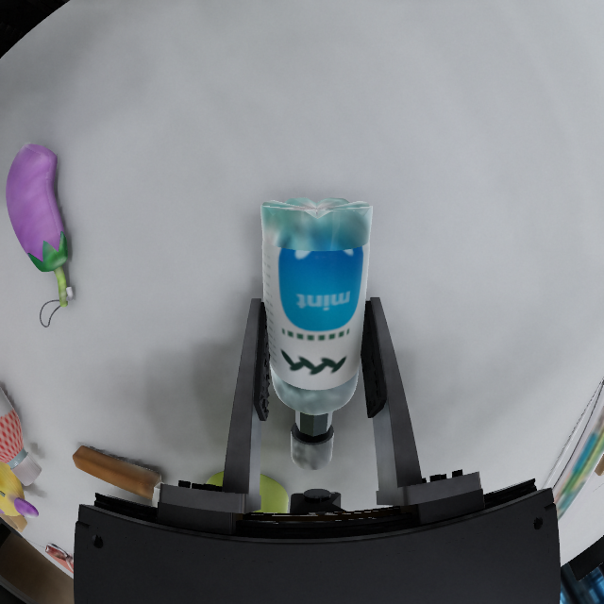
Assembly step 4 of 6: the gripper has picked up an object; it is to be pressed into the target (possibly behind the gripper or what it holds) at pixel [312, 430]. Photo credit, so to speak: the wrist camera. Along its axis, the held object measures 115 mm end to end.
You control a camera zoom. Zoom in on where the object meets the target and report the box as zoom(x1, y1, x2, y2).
zoom(230, 310, 420, 500)
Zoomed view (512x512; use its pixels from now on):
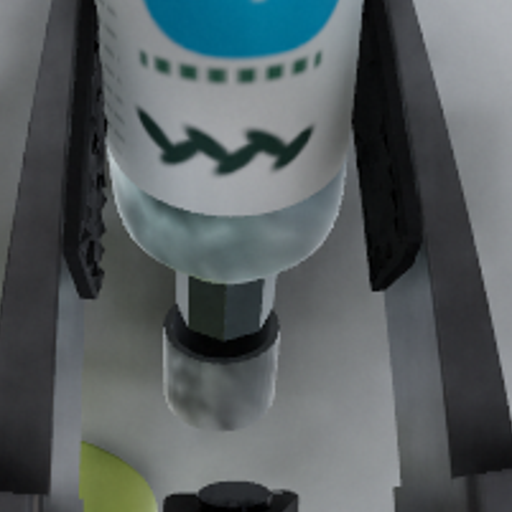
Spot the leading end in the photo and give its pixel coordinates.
x=224, y=304
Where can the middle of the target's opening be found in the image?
x=221, y=324
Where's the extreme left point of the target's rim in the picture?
x=171, y=322
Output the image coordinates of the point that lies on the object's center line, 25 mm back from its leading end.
x=227, y=217
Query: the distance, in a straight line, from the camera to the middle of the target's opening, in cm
17.5 cm
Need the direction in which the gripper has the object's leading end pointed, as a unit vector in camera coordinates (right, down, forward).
[0.01, 0.90, 0.44]
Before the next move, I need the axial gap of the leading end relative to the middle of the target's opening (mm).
7.4 mm
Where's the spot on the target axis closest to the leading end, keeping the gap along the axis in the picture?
x=222, y=298
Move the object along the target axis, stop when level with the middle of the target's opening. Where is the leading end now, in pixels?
x=223, y=330
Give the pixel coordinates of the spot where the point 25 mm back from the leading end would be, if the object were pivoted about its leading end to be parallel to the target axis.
x=228, y=205
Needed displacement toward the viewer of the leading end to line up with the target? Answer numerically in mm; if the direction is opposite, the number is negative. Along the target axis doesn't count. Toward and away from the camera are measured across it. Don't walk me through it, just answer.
-1.9
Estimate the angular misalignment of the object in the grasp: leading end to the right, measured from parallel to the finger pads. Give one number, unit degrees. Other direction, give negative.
0
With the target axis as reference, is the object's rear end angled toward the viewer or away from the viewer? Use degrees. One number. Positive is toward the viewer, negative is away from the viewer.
9
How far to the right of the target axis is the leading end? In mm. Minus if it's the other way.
0.5
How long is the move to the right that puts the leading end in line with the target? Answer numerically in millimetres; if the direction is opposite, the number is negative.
-0.5
